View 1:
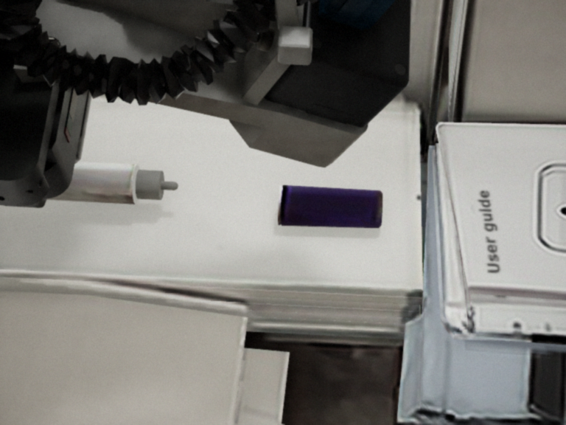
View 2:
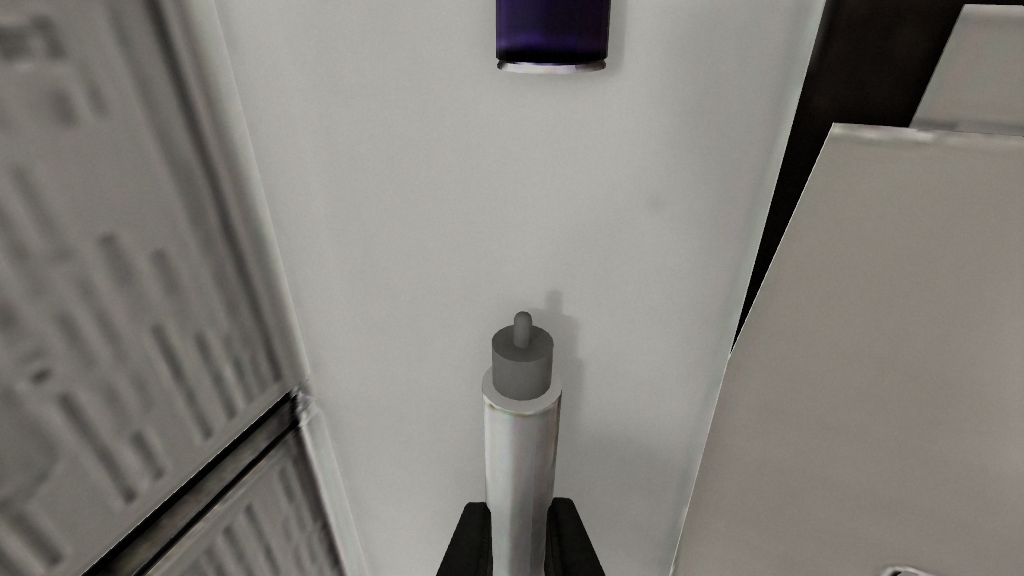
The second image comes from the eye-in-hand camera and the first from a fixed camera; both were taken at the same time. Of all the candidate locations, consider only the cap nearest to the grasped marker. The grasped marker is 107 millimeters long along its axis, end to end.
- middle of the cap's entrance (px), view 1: x=279, y=205
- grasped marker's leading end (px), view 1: x=178, y=186
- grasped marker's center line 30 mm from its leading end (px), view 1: x=85, y=181
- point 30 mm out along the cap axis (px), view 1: x=185, y=201
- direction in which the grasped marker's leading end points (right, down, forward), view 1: [1.00, 0.05, -0.08]
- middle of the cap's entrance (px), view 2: x=550, y=66
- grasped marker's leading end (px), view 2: x=523, y=312
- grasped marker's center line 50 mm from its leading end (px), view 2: x=518, y=522
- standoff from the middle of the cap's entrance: 32.2 mm
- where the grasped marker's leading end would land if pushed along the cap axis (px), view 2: x=524, y=71
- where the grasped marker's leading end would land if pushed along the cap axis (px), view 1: x=279, y=190
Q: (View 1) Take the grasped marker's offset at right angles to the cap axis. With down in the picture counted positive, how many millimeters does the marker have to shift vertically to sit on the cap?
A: 4.6 mm
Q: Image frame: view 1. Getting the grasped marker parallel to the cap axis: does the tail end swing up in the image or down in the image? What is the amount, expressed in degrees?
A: down, 0.3°
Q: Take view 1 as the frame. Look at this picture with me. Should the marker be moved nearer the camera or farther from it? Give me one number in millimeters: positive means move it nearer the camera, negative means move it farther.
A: -2.0 mm
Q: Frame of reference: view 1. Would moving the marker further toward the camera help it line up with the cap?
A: No
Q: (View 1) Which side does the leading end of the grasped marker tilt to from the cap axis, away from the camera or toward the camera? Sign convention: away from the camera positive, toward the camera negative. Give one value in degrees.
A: -1.4
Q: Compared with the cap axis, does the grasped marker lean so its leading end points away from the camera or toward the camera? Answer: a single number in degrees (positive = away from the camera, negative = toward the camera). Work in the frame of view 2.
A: -1.1
